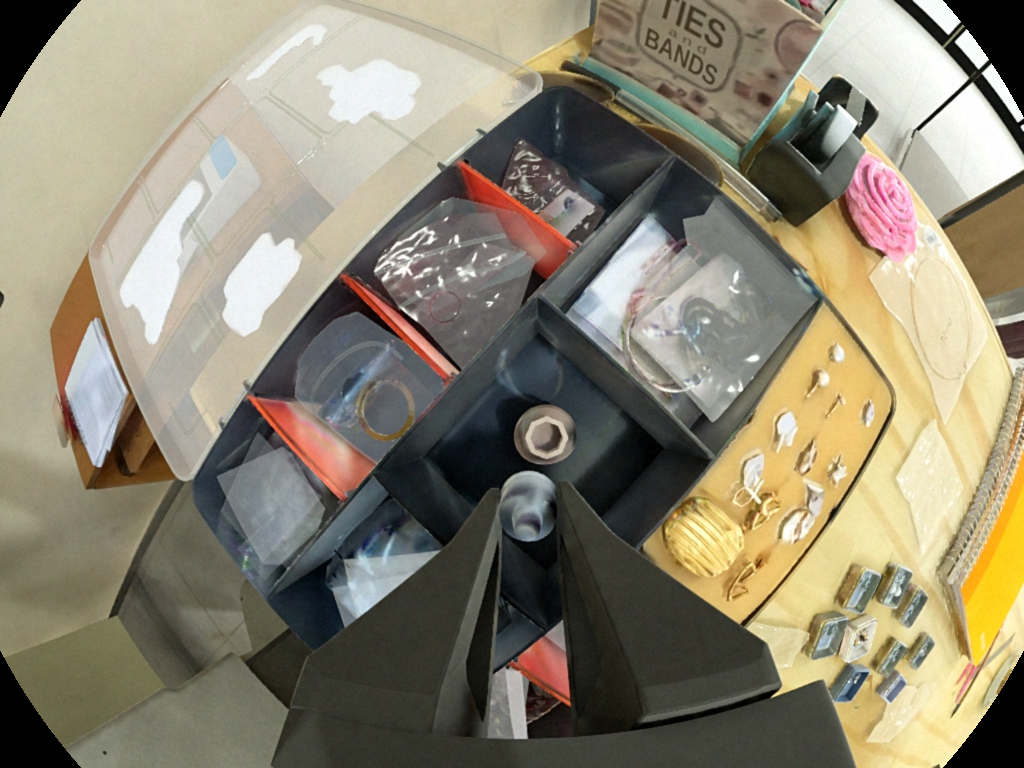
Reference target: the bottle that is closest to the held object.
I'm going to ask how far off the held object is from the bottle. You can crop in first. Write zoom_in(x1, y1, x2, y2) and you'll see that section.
zoom_in(410, 400, 640, 630)
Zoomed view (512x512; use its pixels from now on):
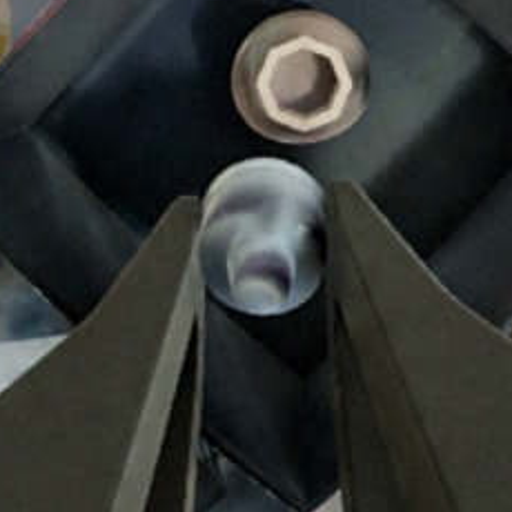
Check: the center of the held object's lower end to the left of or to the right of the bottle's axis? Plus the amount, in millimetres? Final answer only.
Left, 5 mm
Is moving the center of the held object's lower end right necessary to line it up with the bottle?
Yes
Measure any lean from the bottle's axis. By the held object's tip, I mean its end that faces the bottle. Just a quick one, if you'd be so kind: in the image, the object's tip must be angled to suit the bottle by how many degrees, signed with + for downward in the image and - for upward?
+10°
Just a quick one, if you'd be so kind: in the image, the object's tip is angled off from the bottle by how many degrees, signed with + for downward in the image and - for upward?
-10°
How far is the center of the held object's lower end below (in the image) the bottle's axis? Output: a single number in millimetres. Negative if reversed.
17
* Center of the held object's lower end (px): [266, 218]
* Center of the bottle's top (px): [304, 84]
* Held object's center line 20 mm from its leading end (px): [262, 285]
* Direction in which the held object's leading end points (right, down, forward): [0.06, -0.09, 0.99]
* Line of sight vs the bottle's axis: 3°
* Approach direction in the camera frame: [0.07, 0.08, 0.99]
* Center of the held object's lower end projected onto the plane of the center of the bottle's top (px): [267, 209]
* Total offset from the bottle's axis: 18 mm
